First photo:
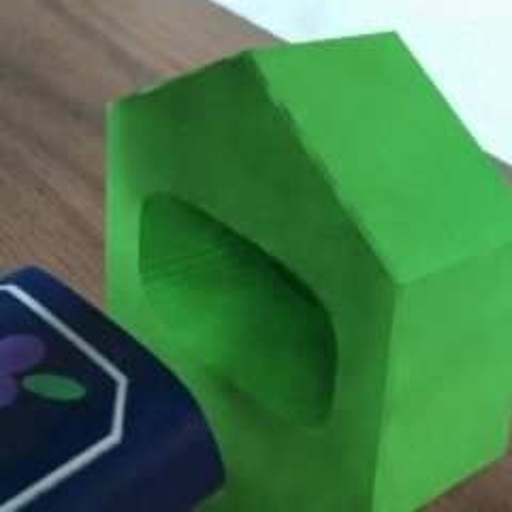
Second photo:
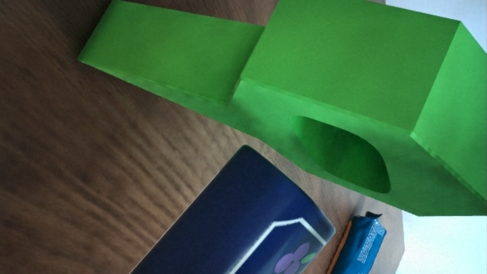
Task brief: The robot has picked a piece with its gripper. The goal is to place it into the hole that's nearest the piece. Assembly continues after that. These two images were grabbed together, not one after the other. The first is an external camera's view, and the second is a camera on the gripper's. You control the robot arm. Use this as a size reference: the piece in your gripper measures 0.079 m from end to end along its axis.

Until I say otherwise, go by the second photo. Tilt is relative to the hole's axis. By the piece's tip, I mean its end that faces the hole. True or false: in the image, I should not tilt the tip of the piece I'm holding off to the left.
False
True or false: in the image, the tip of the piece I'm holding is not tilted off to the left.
True
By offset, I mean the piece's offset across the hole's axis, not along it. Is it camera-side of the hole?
Yes.
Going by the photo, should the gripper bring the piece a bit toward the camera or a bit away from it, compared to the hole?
A bit away from the camera, 1 mm.
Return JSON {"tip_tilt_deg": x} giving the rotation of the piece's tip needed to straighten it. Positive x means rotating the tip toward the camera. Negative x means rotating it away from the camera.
{"tip_tilt_deg": -4.9}
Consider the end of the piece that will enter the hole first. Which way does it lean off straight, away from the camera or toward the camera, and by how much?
Toward the camera, 4.9°
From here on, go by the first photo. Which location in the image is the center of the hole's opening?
(229, 305)
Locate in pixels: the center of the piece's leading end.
(124, 370)
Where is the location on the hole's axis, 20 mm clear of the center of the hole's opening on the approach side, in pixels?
(67, 362)
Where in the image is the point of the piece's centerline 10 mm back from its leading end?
(41, 420)
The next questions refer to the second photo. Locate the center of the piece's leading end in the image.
(294, 190)
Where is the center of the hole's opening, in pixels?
(343, 158)
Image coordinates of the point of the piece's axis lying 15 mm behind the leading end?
(251, 240)
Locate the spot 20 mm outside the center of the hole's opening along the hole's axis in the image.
(307, 237)
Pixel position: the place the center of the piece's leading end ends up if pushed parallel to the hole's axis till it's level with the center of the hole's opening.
(316, 145)
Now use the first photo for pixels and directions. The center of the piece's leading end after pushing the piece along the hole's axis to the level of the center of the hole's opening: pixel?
(213, 337)
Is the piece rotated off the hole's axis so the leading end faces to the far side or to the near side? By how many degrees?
10.0 deg to the near side
